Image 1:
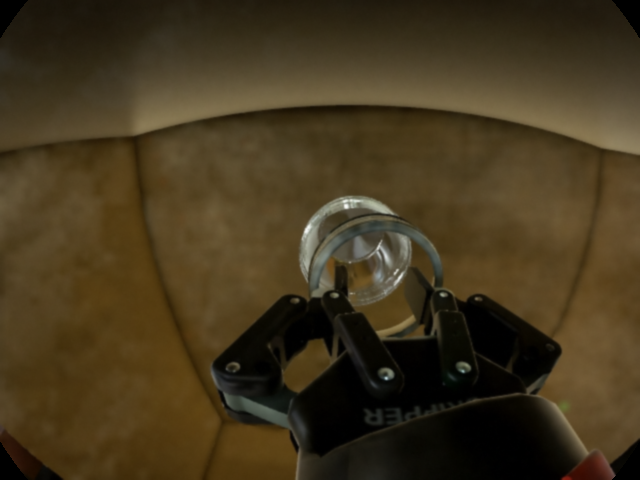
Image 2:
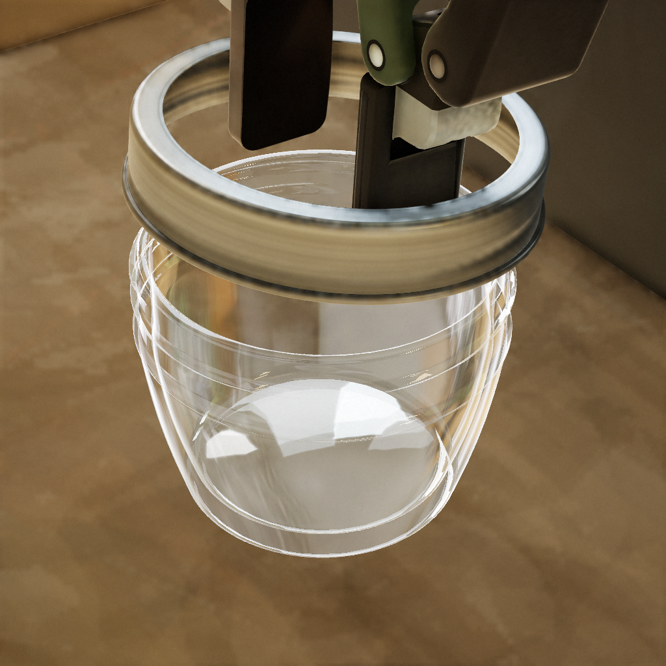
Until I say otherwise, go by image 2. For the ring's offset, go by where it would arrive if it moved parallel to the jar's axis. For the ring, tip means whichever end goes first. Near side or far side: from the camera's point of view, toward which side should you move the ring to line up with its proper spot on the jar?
Far side
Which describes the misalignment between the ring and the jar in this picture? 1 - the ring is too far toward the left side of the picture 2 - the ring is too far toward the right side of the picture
2
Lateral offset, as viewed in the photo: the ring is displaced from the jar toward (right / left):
Right
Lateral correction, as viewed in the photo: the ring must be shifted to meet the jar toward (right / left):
Left
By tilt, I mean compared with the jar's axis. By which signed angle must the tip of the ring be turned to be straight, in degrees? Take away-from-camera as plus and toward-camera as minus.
+3°
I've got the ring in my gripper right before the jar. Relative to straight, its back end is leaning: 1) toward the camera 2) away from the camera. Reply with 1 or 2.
2
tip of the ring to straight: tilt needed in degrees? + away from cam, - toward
+3°
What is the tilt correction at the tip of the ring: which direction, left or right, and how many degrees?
Right, 5°
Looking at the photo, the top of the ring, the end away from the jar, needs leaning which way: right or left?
left
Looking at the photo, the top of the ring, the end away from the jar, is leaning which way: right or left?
right
